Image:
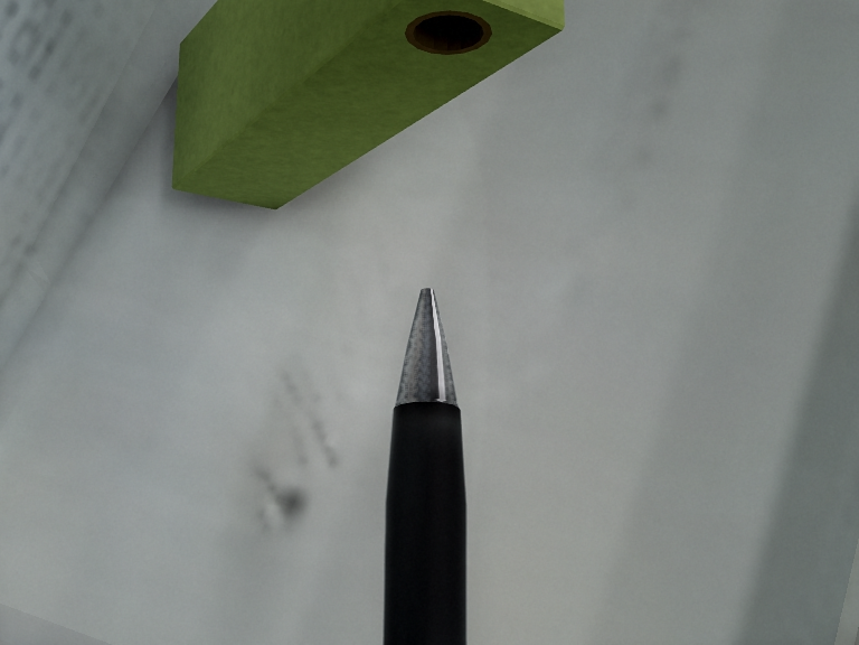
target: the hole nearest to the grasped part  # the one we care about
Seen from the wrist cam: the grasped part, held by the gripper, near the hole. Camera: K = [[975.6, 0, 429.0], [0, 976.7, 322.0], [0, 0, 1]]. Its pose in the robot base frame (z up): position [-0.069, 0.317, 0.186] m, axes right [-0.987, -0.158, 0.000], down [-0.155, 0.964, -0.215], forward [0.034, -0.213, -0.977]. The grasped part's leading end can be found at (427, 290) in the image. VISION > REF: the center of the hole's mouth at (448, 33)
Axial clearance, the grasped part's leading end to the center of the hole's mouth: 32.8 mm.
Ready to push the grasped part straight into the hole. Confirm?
Not yet. Tilt the grasped part's rear end 7° away from the camera, pivoting on its leading end. Move the grasped part 3 mm right and 3 mm towards the camera. Then push it straight in.

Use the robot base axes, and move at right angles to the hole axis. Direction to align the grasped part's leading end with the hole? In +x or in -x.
-x

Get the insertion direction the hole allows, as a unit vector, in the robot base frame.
[0.16, -0.99, 0.00]

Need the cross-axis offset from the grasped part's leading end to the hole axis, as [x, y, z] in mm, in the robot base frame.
[-2.7, -0.4, 2.6]

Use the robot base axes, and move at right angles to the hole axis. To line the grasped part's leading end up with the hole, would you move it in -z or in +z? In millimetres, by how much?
+z, 3 mm

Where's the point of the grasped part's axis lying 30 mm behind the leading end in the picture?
(425, 541)

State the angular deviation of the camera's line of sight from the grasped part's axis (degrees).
68°

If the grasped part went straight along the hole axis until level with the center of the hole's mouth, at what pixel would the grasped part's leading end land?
(426, 43)

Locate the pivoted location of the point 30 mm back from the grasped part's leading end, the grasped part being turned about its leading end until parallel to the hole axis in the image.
(428, 543)
